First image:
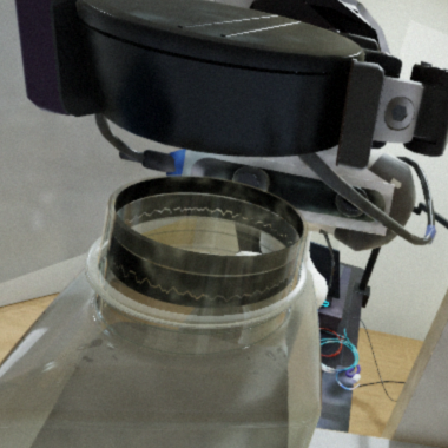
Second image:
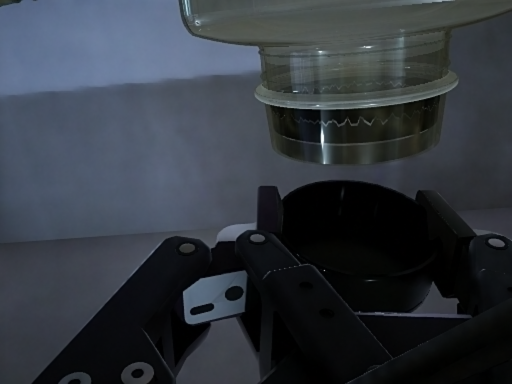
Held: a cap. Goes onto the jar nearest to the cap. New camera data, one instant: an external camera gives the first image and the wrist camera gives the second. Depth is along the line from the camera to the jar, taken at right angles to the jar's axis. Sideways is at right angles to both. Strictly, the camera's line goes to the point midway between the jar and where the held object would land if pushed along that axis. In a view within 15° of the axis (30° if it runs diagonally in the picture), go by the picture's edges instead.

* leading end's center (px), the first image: (240, 109)
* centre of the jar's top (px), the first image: (219, 210)
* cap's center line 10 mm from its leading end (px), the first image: (240, 66)
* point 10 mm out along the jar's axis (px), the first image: (225, 177)
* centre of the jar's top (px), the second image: (352, 138)
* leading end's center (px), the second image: (356, 220)
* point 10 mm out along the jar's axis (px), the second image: (353, 169)
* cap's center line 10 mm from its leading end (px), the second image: (352, 244)
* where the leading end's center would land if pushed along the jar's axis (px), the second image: (355, 135)
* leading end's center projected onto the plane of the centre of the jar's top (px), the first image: (221, 215)

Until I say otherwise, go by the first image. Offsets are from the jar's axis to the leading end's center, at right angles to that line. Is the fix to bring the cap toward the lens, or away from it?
Away from the lens, 2.8 mm.

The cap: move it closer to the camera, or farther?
Farther

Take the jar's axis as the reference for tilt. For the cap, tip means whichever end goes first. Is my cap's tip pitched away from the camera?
Yes.

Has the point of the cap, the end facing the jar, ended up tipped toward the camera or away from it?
Away from it

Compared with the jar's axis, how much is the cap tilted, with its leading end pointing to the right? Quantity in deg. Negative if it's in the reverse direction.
9

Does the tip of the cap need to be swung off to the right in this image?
No.
